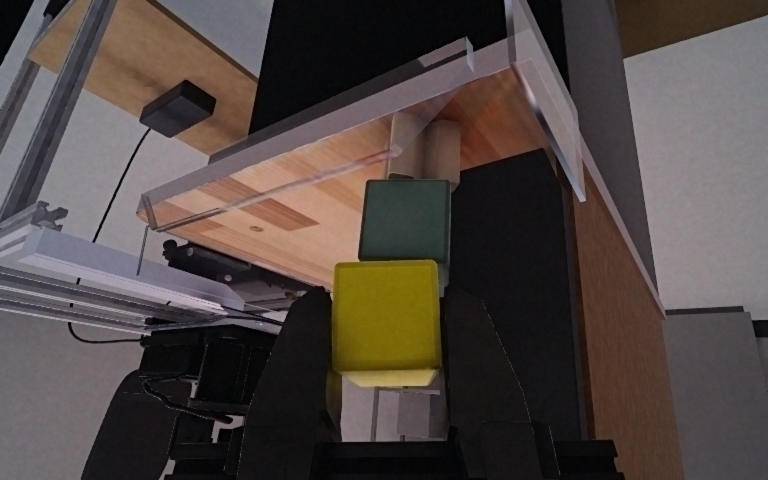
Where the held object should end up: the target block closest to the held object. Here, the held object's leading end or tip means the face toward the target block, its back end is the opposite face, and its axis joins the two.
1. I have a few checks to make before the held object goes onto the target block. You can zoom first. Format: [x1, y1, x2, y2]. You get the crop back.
[320, 220, 520, 420]
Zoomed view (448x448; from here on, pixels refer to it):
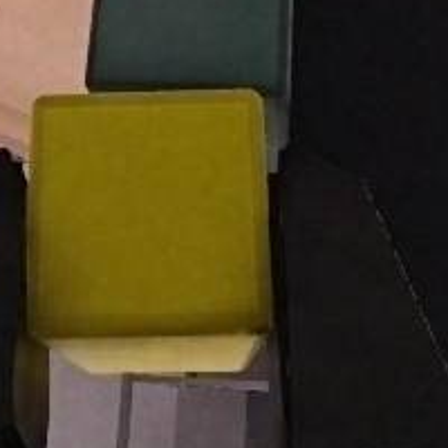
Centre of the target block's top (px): [192, 122]
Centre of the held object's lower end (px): [155, 155]
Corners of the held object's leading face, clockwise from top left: [29, 90], [262, 83], [241, 199], [83, 203]
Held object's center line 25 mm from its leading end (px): [158, 327]
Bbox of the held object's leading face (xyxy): [29, 83, 262, 203]
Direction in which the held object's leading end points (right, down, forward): [-0.01, -0.92, 0.38]
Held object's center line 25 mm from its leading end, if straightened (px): [142, 327]
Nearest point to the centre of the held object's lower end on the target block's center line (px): [190, 161]
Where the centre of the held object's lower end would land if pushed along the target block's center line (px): [158, 116]
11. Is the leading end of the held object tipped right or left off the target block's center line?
Left
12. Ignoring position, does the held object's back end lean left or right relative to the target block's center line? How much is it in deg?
Right, 5°
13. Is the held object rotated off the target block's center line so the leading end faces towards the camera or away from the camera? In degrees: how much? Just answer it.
Away, 1°
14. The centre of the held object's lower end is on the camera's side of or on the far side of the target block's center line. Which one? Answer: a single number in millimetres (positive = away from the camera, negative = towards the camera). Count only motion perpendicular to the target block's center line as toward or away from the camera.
-2.1
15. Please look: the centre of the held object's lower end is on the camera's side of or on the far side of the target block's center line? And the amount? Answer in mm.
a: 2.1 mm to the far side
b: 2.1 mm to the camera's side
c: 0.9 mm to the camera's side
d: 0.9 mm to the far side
b
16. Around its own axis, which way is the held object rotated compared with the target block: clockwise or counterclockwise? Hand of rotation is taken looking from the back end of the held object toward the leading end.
Clockwise
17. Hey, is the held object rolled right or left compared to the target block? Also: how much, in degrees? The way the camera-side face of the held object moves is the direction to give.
Right, 5°
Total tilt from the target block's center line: 5°
